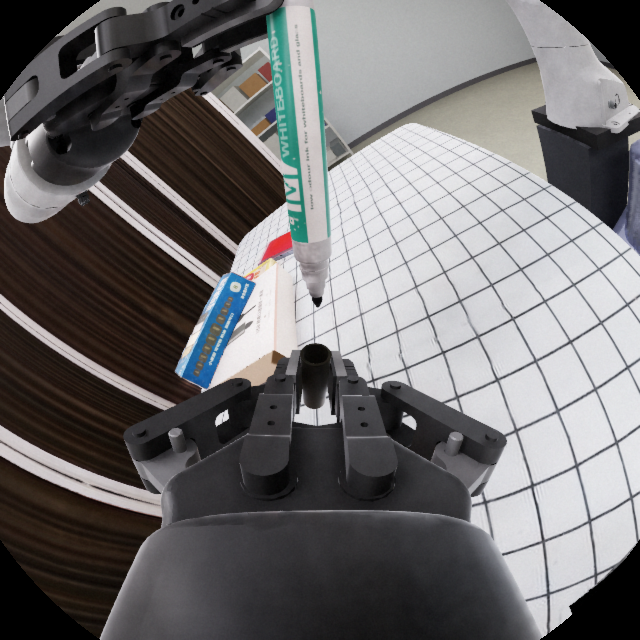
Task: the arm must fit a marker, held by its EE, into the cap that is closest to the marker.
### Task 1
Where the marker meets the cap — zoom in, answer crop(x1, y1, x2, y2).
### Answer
crop(270, 230, 420, 380)
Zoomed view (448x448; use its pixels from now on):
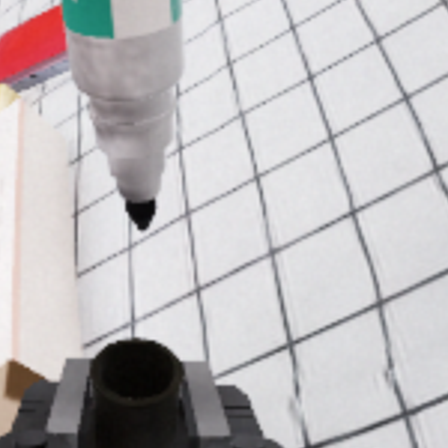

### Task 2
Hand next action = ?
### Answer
Swing the marker's tail end 5.9° right, pivoting on its leading end. Move the marker 9 mm closer to the camera. Then push it straight in.

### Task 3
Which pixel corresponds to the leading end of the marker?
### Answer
(143, 229)

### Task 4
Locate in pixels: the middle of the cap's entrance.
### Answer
(136, 369)

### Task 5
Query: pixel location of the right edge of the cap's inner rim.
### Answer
(175, 370)

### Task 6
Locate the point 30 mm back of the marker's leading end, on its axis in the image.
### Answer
(127, 59)

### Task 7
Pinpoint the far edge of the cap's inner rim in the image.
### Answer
(137, 342)

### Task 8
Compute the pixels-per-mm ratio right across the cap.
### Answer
5.9

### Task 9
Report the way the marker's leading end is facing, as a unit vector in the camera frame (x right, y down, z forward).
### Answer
[0.07, 0.75, 0.66]

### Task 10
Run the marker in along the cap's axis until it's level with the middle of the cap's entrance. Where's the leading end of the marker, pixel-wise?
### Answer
(139, 332)

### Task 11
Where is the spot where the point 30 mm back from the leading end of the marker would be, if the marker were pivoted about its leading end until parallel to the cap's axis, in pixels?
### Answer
(150, 56)

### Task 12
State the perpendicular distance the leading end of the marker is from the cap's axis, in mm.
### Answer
9 mm
